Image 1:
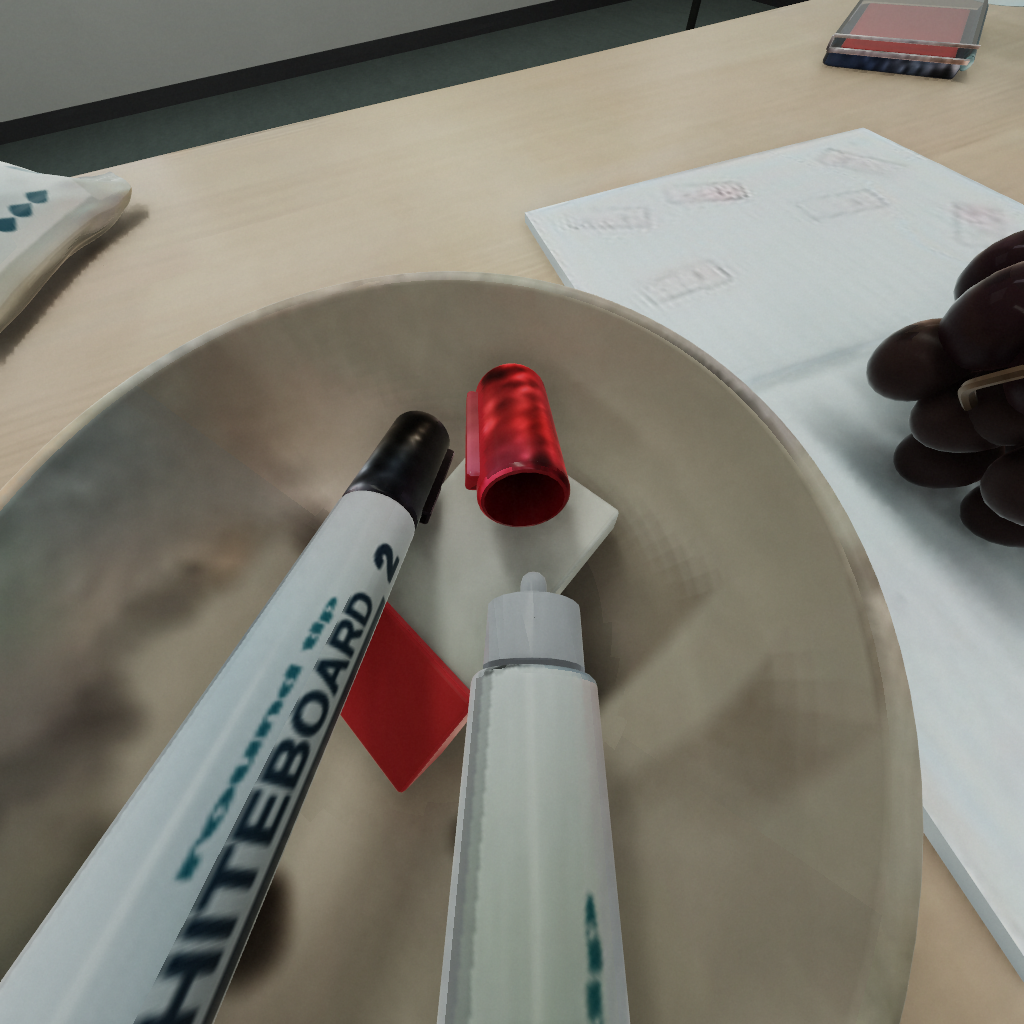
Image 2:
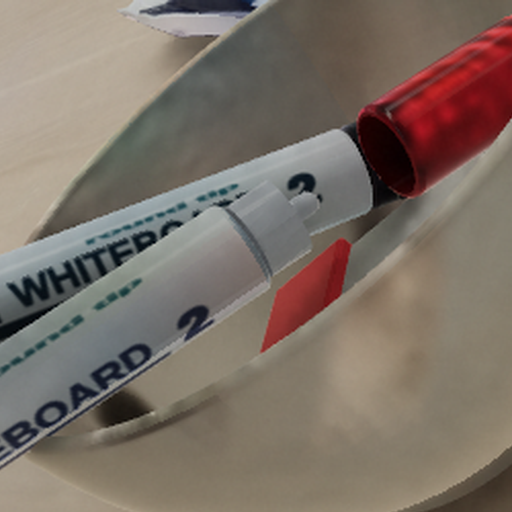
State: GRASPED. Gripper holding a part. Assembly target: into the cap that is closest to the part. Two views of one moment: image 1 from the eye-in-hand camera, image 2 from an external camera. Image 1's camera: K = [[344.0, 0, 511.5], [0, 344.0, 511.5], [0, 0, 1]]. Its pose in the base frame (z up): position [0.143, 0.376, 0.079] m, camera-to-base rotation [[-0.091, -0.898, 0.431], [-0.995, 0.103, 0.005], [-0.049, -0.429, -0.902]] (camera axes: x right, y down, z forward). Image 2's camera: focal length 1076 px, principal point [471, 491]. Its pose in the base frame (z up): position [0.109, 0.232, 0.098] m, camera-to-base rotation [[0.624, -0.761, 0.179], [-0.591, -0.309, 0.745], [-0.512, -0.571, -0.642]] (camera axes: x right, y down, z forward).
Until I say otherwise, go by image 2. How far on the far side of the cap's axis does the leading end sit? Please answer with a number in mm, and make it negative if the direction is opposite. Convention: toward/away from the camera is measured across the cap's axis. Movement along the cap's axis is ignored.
-0.1
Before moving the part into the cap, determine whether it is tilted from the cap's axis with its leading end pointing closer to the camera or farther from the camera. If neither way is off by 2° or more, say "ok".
Closer
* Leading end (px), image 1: [533, 572]
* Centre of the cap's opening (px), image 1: [524, 501]
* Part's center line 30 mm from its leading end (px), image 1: [532, 911]
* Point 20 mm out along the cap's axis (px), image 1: [541, 625]
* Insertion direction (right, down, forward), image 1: [-0.08, -0.77, 0.63]
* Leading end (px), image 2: [316, 197]
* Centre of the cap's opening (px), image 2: [386, 155]
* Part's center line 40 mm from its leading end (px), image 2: [80, 354]
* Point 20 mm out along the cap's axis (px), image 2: [281, 225]
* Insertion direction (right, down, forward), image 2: [0.73, -0.60, 0.33]
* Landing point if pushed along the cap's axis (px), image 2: [385, 152]
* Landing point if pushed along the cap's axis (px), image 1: [523, 499]
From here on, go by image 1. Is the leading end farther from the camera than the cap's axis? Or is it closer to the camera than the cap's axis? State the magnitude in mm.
Closer, 0.6 mm
